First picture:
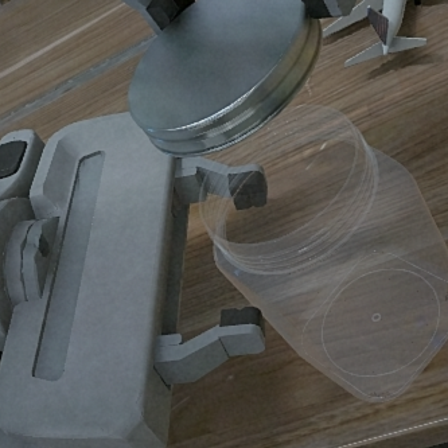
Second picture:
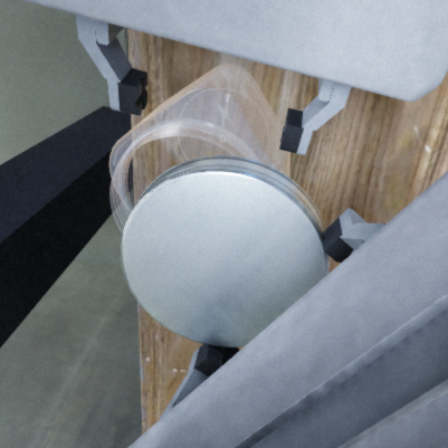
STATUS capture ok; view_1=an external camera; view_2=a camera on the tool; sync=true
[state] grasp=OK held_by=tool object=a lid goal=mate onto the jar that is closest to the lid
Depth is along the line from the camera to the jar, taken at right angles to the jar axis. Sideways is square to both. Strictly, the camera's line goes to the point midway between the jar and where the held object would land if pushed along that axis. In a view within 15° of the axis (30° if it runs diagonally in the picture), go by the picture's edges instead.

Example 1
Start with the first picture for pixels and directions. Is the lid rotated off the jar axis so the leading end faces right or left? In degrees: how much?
right, 1°
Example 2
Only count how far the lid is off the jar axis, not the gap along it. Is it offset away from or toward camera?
Away
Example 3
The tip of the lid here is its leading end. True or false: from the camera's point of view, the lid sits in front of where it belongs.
False
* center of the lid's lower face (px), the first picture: (230, 77)
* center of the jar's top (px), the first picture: (274, 172)
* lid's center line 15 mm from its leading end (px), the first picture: (210, 49)
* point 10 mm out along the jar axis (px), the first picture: (263, 156)
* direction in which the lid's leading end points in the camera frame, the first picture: [0.48, 0.48, 0.73]
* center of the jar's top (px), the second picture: (187, 211)
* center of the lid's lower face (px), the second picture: (229, 252)
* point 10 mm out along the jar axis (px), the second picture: (183, 220)
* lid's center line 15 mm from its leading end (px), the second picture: (224, 270)
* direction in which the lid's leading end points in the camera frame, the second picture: [0.02, -0.52, 0.85]
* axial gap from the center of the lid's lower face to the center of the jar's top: 34.1 mm
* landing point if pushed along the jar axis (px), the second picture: (237, 216)
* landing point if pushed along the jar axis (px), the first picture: (268, 134)
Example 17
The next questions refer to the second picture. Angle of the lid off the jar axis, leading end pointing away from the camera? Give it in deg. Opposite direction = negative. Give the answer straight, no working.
1
